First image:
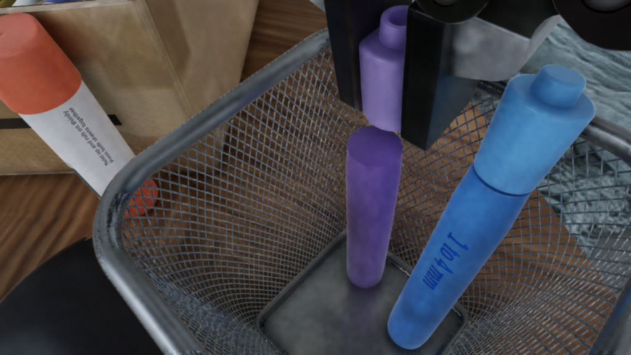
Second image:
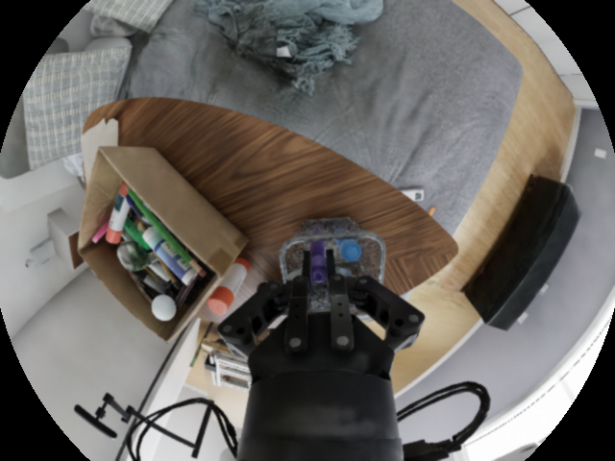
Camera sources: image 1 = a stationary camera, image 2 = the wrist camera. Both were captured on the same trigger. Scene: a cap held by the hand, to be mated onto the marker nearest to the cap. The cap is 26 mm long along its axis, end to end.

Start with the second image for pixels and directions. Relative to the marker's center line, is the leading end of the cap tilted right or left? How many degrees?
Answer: Right, 1 degree
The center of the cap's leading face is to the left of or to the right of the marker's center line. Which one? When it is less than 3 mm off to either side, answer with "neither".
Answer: neither
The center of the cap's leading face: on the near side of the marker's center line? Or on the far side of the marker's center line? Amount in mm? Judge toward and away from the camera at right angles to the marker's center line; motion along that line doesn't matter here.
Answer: Near side, 3.5 mm
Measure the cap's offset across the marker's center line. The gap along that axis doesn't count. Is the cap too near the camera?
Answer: Yes
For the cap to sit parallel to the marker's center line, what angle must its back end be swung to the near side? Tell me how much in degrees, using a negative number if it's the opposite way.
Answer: 1
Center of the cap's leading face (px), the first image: [393, 110]
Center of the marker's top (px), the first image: [374, 145]
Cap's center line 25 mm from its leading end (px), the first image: [403, 21]
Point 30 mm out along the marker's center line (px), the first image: [383, 56]
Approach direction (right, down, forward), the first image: [0.06, 0.58, 0.81]
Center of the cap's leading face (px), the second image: [319, 262]
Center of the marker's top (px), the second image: [316, 259]
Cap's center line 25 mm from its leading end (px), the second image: [318, 276]
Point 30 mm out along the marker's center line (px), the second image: [316, 274]
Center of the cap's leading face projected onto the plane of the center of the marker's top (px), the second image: [318, 256]
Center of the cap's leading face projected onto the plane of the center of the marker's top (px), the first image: [388, 142]
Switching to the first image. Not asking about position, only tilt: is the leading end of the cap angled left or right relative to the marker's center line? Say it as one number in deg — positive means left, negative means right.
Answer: -1
